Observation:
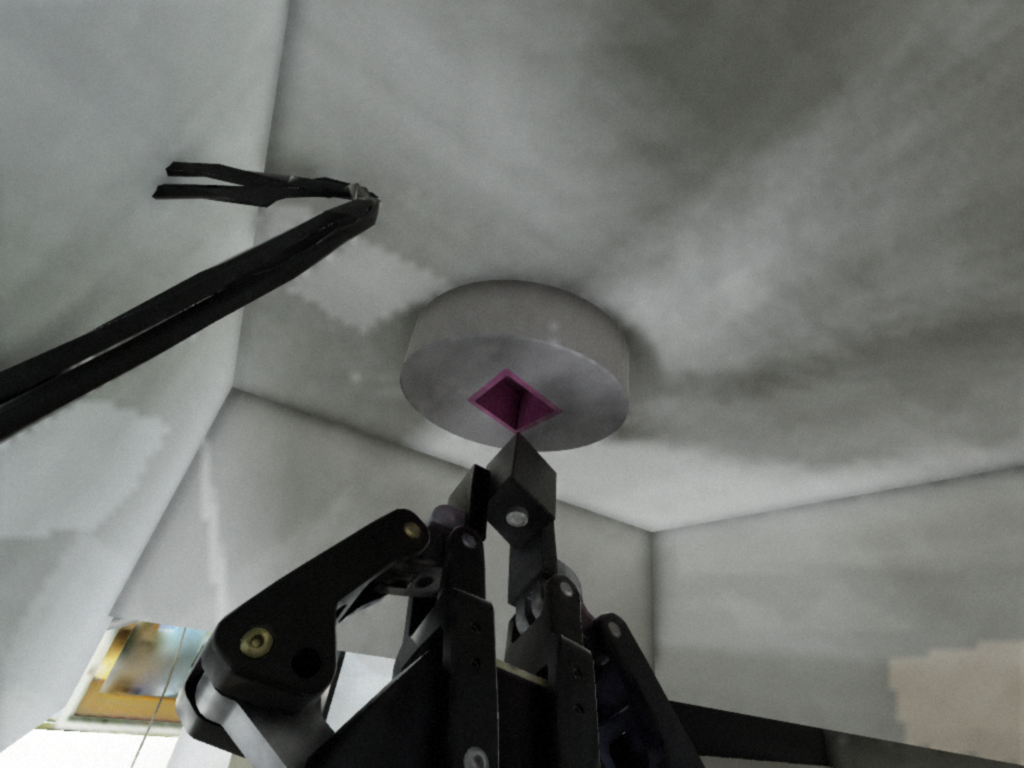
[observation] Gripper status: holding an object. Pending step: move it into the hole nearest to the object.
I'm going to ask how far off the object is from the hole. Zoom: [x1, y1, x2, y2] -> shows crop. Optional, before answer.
[380, 300, 660, 580]
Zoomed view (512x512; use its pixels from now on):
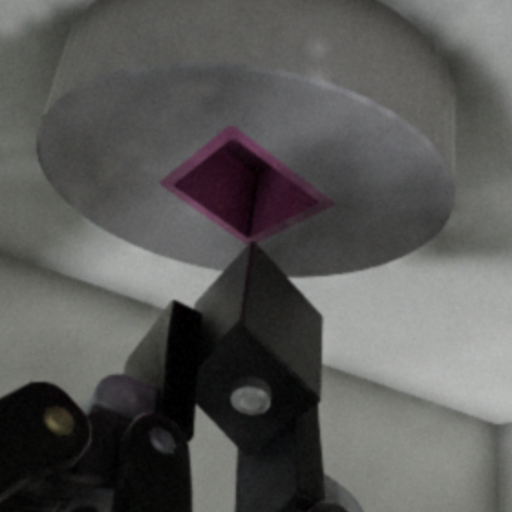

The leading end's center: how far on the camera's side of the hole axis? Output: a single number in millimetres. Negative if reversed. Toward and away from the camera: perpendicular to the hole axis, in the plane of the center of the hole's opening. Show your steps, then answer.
Leading end at (255, 308), hole at (241, 193)
Gap along the axis ≈ 15.4 mm
Pushed straight in, it lands at (263, 247)
Its miss has a component of 50.3 px away from the camera
Scale that way ≈ 2.02 px/mm
Offset = 50.3 / 2.02 = 24.9 mm
So: -24.9

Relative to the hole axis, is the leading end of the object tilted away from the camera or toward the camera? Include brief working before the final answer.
If it were straight, the object would be seen about 69° from end-on
It's seen about 43° from end-on
Its back end leans 69 - 43 = 26° toward the camera, so its leading end points away from the camera
So: away
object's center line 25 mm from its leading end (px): (244, 394)
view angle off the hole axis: 62°
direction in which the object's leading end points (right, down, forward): [0.10, -0.53, 0.84]
